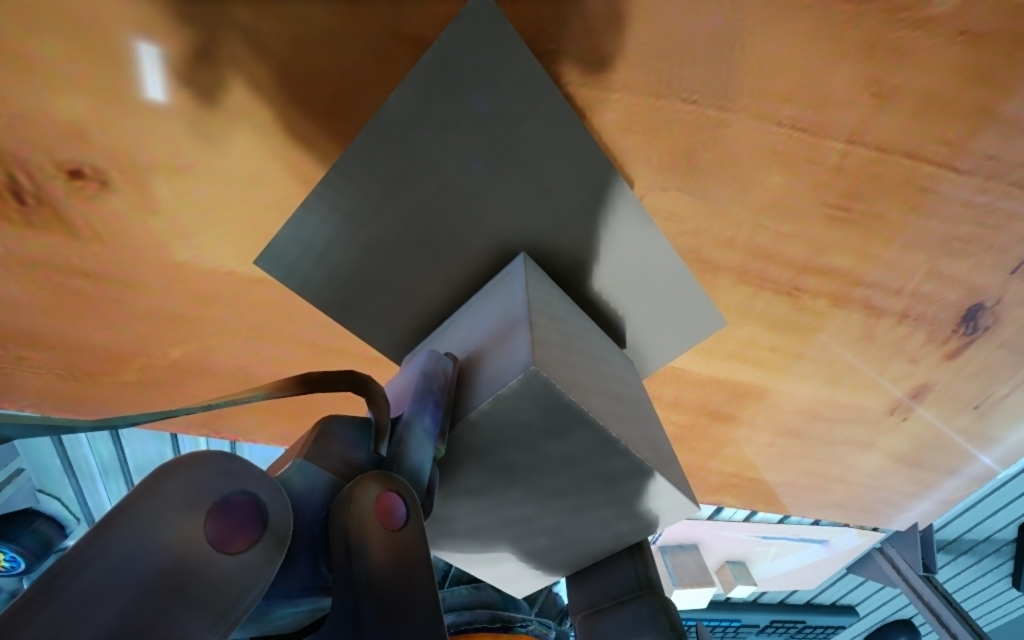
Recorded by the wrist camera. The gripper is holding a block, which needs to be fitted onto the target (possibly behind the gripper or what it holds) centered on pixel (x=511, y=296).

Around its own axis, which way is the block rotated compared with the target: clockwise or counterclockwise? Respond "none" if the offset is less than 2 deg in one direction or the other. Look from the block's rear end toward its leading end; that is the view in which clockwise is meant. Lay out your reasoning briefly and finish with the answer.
Across its leading end, its midline runs from [463, 402] to [582, 310]
Matched to the target, that would run from [462, 401] to [584, 311]
So it's rolled about 1° counterclockwise
So: none
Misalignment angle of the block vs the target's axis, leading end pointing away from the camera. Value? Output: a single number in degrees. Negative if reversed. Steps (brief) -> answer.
Leading end at [519, 359]
50 mm back along its center line: [523, 478]
If it were straight, that would be at [534, 480]
The difference has a component of 3.1 px closer to the camera
At about 2.54 px/mm, that's 3.1 / 2.54 = 1.2 mm
Its rear end leans asin(1.2 / 50) = 1° that way, so its leading end points farther from the camera
So: +1
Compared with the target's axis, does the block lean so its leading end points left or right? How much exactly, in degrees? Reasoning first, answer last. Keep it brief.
Leading end at [519, 359]
50 mm back along its center line: [523, 478]
If it were straight, that would be at [534, 480]
The difference has a component of 10.7 px left
At about 3.99 px/mm, that's 10.7 / 3.99 = 2.7 mm
Its rear end leans asin(2.7 / 50) = 3° that way, so its leading end points right
So: 3 deg right
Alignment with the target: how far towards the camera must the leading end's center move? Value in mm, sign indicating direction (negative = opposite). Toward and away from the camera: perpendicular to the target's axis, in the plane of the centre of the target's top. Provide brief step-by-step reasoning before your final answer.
Leading end at [519, 359], target at [511, 296]
Gap along the axis ≈ 5.1 mm
Pushed straight on, it lands at [517, 351]
Its miss has a component of 55.1 px farther from the camera
Scale that way ≈ 2.37 px/mm
Offset = 55.1 / 2.37 = 23.2 mm
So: +23.2
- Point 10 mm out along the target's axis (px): [513, 311]
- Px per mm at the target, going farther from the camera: 2.6
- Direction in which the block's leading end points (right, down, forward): [-0.01, -0.51, 0.86]
